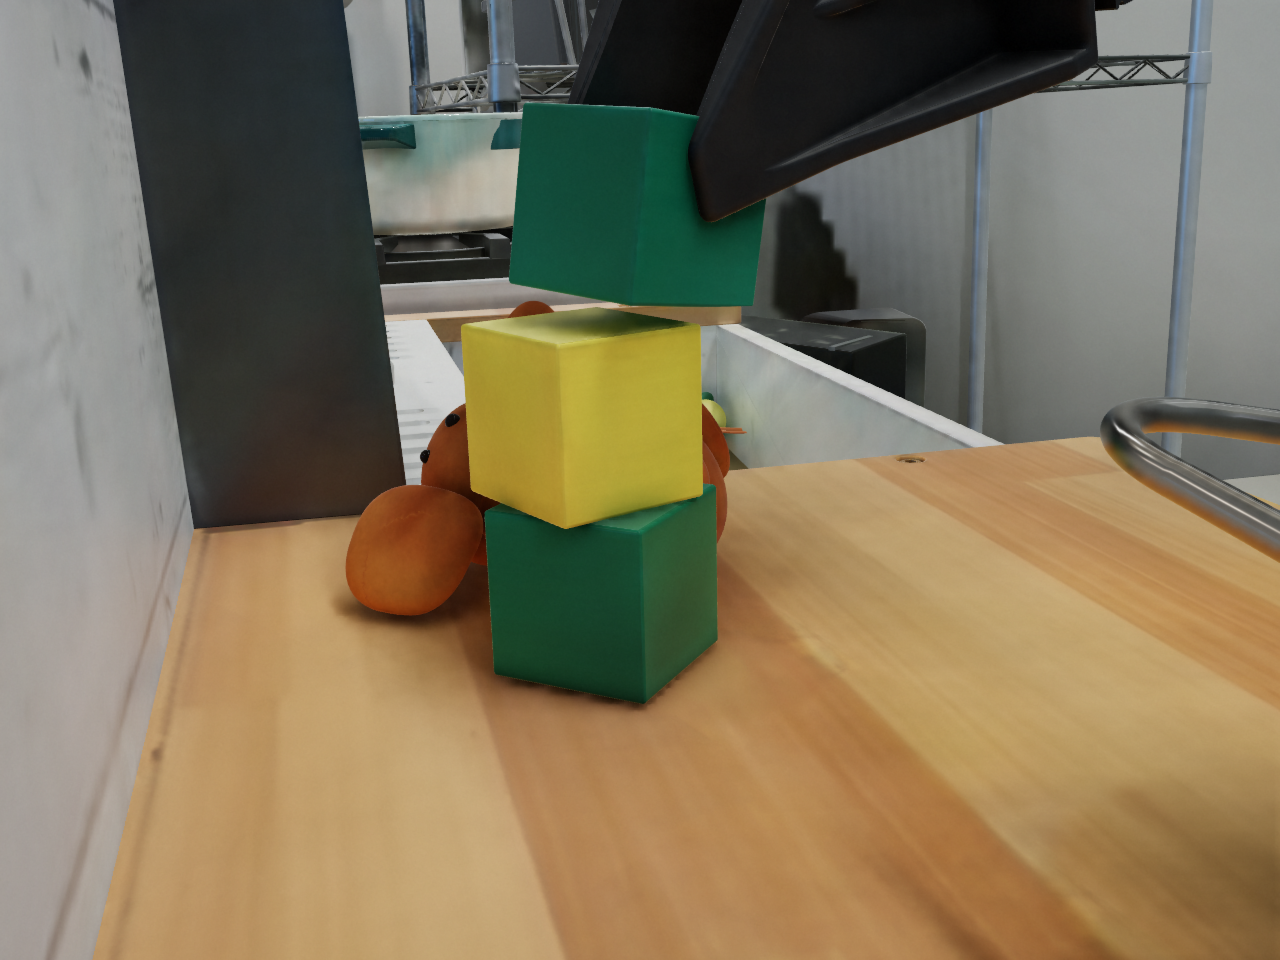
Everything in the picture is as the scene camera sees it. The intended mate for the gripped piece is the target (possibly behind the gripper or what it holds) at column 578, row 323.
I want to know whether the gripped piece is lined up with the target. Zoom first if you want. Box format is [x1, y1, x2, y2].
[340, 0, 920, 580]
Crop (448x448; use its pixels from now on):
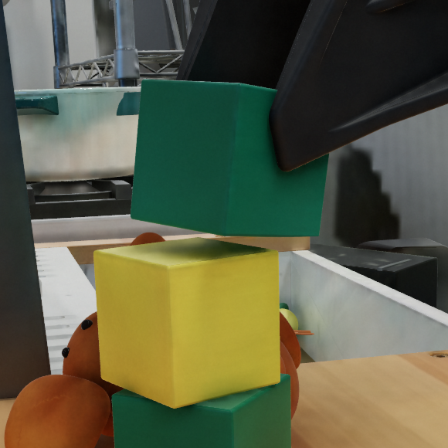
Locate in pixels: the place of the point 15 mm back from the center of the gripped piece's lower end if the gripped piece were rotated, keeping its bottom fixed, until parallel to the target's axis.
(222, 157)
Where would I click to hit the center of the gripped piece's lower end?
(224, 228)
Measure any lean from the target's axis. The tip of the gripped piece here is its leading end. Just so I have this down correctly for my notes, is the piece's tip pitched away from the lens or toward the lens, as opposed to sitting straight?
Toward
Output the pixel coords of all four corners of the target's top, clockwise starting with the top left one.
(91, 250), (199, 236), (280, 249), (167, 266)
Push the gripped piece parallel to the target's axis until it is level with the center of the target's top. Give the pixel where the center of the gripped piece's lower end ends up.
(225, 247)
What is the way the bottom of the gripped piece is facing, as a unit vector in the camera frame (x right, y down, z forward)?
[-0.10, 0.97, 0.21]
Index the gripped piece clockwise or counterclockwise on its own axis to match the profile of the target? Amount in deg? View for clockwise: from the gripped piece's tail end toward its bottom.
9° clockwise
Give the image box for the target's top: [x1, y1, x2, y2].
[91, 236, 280, 266]
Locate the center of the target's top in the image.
(184, 250)
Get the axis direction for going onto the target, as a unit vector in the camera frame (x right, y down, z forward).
[0.03, 0.96, 0.27]
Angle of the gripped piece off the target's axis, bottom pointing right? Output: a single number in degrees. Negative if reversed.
-8
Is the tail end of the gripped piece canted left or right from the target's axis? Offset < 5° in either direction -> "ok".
Right
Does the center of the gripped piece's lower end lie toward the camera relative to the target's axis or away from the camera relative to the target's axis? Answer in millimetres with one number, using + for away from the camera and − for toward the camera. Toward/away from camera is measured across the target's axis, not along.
2.3
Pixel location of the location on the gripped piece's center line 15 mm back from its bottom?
(232, 157)
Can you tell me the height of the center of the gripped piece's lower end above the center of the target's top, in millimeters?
3.9
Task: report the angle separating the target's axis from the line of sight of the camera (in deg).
81
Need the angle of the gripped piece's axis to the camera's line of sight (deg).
86
